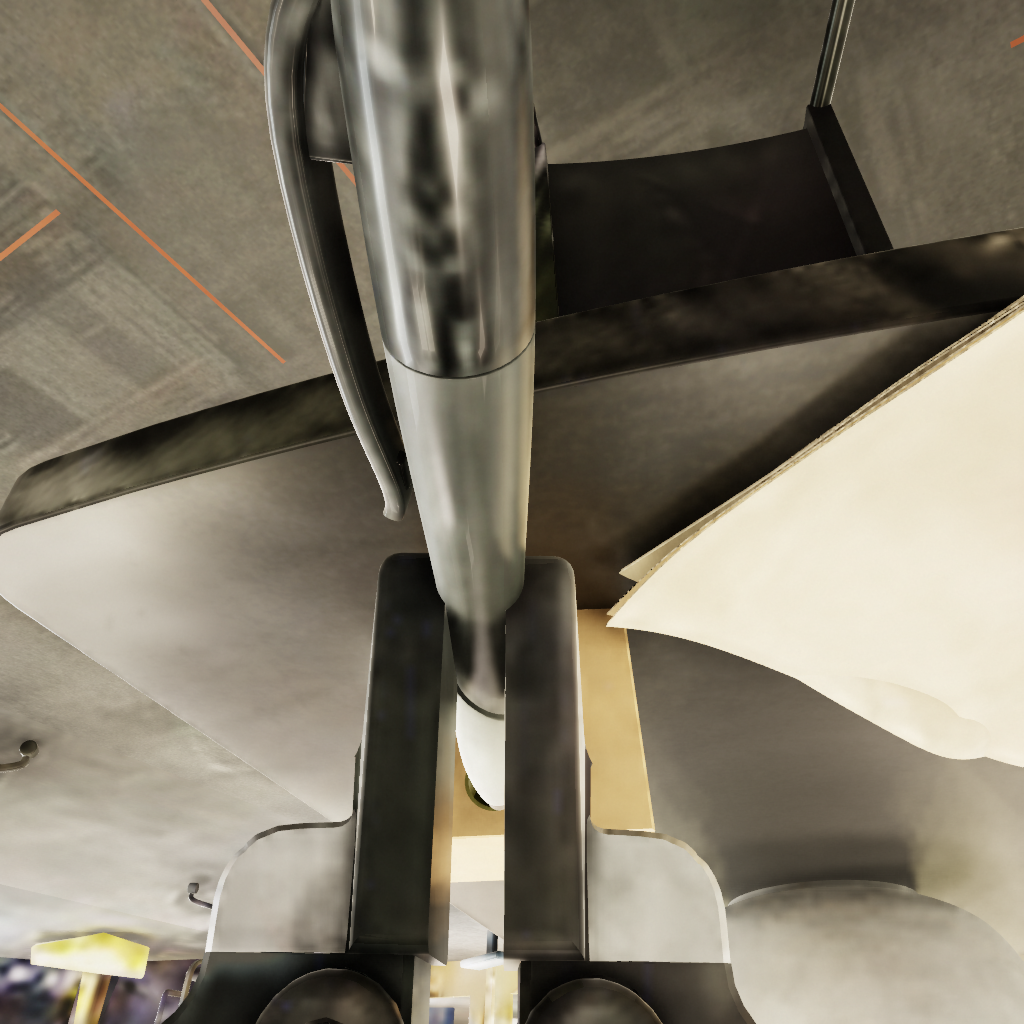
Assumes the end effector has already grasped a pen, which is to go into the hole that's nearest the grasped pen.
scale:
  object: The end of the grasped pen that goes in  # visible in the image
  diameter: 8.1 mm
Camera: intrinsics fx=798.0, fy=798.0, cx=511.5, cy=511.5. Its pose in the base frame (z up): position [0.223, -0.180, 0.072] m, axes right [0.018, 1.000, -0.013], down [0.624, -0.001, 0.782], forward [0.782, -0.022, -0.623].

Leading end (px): (499, 799)
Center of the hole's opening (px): (494, 780)
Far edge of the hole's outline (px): (492, 755)
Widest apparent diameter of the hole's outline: 52 px
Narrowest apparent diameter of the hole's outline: 51 px
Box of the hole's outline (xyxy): [468, 755, 520, 807]
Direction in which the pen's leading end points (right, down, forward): [0.01, 0.58, 0.82]
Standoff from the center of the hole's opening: 5.9 mm
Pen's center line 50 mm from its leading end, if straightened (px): (487, 671)
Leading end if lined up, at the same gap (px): (493, 769)
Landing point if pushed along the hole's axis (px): (500, 810)

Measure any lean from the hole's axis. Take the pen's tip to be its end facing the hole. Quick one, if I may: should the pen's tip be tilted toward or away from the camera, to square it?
Toward

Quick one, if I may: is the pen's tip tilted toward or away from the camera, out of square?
Away

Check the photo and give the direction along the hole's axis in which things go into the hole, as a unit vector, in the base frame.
[1.00, 0.00, 0.00]

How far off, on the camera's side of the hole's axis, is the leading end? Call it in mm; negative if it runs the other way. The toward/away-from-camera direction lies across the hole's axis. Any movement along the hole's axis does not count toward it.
+5.7

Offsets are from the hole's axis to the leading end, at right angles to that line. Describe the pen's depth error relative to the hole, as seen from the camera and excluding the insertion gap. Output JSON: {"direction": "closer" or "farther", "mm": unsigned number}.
{"direction": "closer", "mm": 5.7}

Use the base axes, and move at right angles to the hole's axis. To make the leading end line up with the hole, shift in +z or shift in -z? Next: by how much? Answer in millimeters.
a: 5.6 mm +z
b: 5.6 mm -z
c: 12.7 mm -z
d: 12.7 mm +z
b

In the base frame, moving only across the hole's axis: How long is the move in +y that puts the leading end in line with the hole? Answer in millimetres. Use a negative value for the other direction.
-1.2

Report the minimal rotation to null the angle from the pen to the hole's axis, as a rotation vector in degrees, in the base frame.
[0, -3, 0]
